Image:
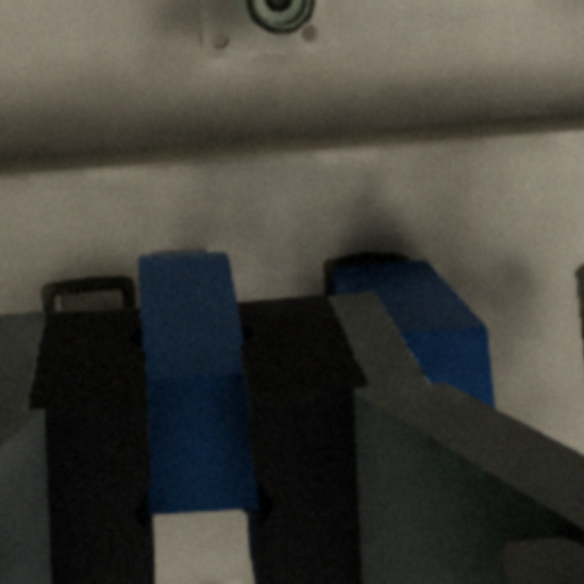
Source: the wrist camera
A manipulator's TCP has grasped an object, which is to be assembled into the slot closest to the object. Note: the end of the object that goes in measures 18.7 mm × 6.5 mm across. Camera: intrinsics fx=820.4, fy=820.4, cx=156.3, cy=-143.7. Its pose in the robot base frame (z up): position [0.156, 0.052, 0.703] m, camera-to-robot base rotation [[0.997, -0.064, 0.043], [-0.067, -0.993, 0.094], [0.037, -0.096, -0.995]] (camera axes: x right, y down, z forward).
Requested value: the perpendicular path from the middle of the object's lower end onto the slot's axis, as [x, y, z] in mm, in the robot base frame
[-11.1, -8.3, 0.0]

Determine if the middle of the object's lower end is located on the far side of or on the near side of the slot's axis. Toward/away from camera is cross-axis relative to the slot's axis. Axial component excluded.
Near side

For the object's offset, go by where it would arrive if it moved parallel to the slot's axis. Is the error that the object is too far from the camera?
No

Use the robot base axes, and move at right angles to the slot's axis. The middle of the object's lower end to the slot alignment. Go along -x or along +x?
-x

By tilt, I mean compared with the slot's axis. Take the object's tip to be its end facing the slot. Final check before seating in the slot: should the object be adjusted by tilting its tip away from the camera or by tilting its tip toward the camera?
It should be adjusted by tilting its tip 9° toward the camera.

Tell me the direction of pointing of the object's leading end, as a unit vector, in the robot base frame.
[0.00, -0.15, -0.99]

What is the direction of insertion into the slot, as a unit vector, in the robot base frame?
[0.00, 0.00, -1.00]
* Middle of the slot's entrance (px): [93, 378]
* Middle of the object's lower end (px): [183, 338]
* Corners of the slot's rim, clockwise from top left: [53, 294], [122, 288], [133, 462], [62, 469]
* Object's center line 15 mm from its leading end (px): [191, 389]
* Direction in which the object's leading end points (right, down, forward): [-0.02, 0.25, 0.97]
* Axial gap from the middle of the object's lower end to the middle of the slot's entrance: 9.8 mm
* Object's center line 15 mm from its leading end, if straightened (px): [193, 415]
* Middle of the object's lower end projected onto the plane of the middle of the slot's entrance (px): [177, 300]
